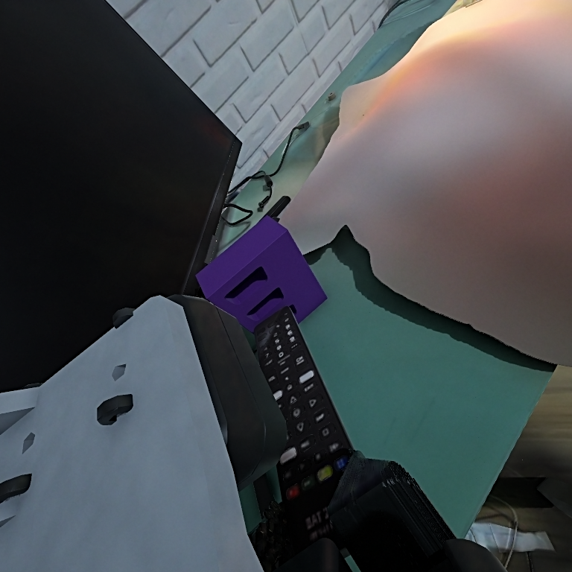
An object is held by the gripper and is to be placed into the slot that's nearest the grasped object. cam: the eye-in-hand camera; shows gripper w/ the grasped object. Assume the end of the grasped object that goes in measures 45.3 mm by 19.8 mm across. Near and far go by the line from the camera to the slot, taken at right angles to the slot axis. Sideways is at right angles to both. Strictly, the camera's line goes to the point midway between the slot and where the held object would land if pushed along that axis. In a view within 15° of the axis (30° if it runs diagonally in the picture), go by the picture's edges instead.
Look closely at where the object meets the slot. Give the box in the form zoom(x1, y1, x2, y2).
zoom(200, 280, 470, 550)
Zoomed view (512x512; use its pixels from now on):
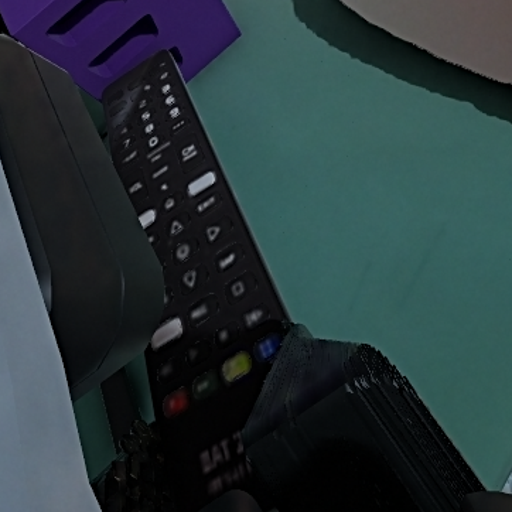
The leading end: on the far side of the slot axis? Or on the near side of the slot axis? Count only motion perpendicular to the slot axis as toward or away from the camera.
far side
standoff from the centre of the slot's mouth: 15 mm
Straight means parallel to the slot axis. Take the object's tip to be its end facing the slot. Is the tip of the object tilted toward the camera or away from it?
away
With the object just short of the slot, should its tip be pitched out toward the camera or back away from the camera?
Out toward the camera
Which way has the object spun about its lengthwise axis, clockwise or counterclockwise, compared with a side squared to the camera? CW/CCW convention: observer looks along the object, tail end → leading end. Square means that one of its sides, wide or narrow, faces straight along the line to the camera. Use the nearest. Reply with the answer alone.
counterclockwise
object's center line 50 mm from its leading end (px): (160, 139)
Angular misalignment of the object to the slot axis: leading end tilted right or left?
right
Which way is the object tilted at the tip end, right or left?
Right
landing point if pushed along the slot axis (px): (129, 61)
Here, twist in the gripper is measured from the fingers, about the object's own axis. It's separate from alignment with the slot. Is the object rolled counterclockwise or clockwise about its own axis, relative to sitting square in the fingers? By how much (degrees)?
clockwise, 1°
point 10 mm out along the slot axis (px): (133, 58)
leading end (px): (140, 77)
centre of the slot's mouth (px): (125, 48)
